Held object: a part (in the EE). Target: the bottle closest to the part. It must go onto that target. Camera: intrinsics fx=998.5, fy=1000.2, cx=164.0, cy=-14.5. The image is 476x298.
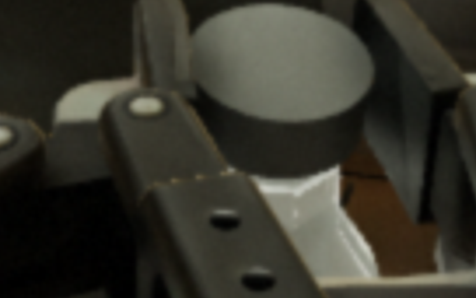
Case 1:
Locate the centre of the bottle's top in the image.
(272, 143)
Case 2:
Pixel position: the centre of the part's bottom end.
(272, 115)
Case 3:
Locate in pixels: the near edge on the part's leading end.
(264, 178)
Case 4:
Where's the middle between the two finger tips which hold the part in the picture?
(265, 45)
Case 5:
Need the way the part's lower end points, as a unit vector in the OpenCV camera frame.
[-0.03, 0.82, 0.56]
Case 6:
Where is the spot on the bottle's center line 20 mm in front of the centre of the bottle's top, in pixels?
(283, 55)
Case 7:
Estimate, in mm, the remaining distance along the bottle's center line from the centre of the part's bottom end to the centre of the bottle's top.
11.0 mm
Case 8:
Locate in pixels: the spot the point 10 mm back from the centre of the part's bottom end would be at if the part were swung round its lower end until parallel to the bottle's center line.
(278, 68)
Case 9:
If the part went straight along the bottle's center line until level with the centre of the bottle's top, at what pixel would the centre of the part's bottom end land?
(266, 162)
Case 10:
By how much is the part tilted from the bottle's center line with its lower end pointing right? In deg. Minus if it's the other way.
0
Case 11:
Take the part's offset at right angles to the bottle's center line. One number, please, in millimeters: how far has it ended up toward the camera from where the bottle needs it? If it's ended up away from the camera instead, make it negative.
+4.8 mm
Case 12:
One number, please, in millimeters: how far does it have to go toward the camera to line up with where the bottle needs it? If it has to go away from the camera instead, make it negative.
-4.8 mm
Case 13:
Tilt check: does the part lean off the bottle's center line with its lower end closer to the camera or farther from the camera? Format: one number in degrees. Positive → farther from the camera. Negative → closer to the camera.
-1
